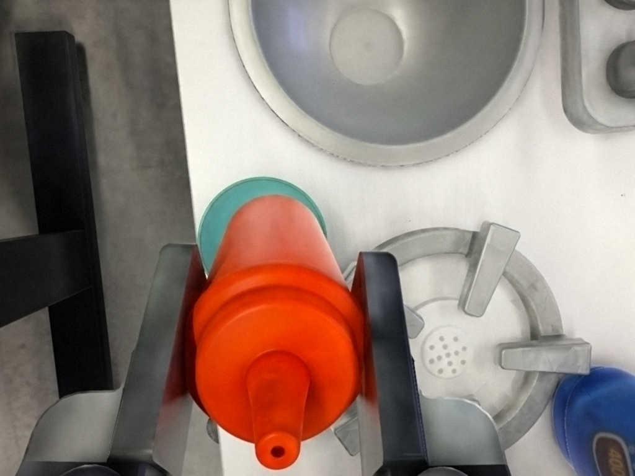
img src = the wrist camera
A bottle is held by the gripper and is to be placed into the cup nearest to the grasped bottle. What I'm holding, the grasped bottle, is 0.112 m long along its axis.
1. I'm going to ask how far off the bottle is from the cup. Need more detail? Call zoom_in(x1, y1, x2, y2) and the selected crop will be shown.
zoom_in(40, 70, 410, 440)
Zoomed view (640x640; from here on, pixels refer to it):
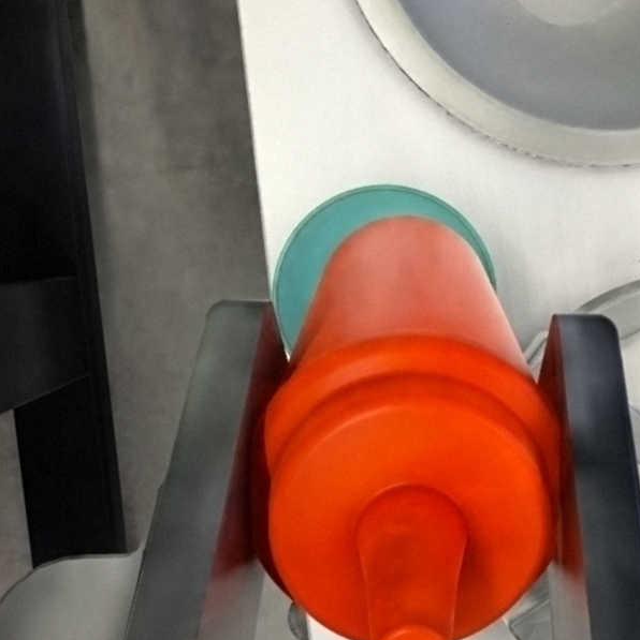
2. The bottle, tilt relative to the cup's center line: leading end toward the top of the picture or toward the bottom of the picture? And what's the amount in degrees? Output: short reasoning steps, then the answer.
Leading end at [405, 297]
50 mm back along its center line: [407, 380]
If it were straight, that would be at [406, 324]
The difference has a component of 56.4 px toward the bottom of the picture
At about 6.73 px/mm, that's 56.4 / 6.73 = 8.4 mm
Its rear end leans asin(8.4 / 50) = 10° that way, so its leading end points toward the top of the picture
Final answer: up, 10°
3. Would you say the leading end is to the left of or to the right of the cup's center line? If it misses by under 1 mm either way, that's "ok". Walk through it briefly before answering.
Leading end at [405, 297], cup at [385, 297]
Gap along the axis ≈ 7.2 mm
Pushed straight in, it lands at [404, 295]
Its miss has a component of 19.0 px to the right
Scale that way ≈ 4.63 px/mm
Offset = 19.0 / 4.63 = 4.1 mm
Final answer: right
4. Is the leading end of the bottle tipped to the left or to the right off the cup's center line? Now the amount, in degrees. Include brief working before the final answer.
Leading end at [405, 297]
50 mm back along its center line: [407, 380]
If it were straight, that would be at [406, 324]
The difference has a component of 1.2 px to the right
At about 6.82 px/mm, that's 1.2 / 6.82 = 0.2 mm
Its rear end leans asin(0.2 / 50) = 0° that way
Final answer: 0°
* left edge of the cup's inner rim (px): [276, 298]
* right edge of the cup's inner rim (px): [492, 296]
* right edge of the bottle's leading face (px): [488, 296]
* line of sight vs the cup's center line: 5°
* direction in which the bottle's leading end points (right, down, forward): [-0.10, -0.24, 0.97]
